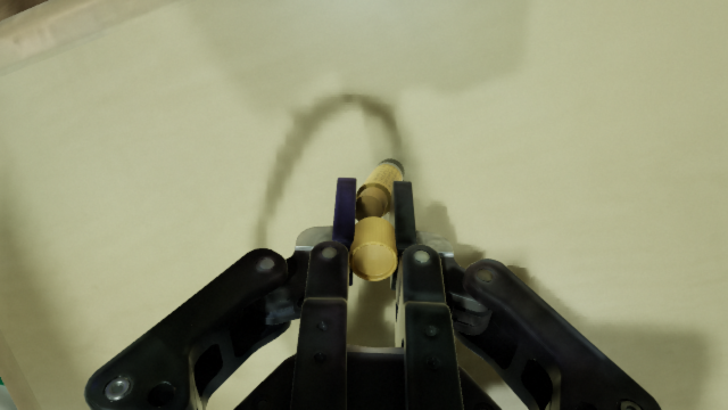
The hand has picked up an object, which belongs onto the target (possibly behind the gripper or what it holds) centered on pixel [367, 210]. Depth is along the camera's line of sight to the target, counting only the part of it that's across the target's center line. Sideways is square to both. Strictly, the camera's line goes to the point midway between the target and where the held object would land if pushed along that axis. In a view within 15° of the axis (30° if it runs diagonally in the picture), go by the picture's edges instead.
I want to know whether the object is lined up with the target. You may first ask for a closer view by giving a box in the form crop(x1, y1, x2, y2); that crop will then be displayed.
crop(310, 160, 430, 280)
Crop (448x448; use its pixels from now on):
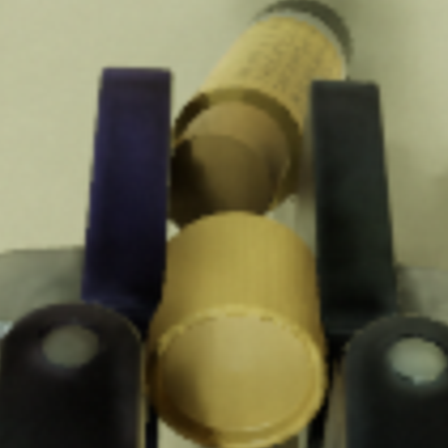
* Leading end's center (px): x=236, y=281
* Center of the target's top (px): x=214, y=189
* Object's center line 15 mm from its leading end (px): x=236, y=380
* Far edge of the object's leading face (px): x=198, y=342
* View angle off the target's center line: 20°
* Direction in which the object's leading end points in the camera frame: [0.02, -0.50, 0.87]
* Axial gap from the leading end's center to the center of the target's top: 16 mm
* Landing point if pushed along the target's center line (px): x=263, y=226
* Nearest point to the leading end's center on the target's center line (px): x=182, y=240
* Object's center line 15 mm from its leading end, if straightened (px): x=206, y=342

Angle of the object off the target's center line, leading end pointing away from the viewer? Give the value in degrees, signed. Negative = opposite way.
-8

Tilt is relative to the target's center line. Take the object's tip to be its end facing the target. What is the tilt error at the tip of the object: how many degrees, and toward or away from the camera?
8° toward the camera
